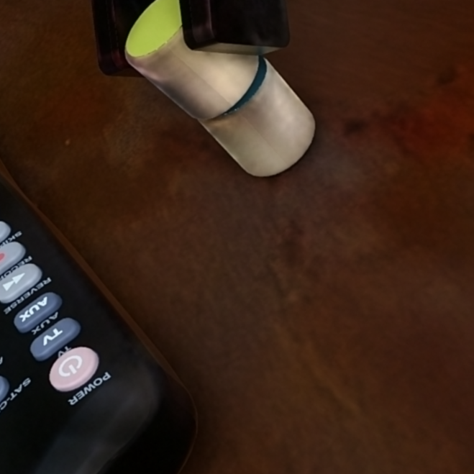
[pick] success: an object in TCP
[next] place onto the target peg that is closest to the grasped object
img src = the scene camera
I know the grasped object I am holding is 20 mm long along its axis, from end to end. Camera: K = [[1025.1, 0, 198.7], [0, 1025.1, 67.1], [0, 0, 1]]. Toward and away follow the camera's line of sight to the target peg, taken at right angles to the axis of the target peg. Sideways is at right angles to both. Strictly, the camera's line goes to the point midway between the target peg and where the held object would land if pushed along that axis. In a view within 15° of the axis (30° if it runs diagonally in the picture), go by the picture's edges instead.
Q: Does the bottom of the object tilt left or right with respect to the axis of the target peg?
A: Right
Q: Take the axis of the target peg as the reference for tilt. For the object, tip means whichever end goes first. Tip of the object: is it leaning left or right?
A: Right.
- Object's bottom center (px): (223, 82)
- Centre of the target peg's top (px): (228, 86)
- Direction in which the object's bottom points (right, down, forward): [0.65, 0.58, 0.49]
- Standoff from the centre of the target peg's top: 2 mm
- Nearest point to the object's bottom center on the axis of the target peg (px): (223, 80)
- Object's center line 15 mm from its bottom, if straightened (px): (179, 33)
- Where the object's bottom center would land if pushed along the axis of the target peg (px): (228, 88)
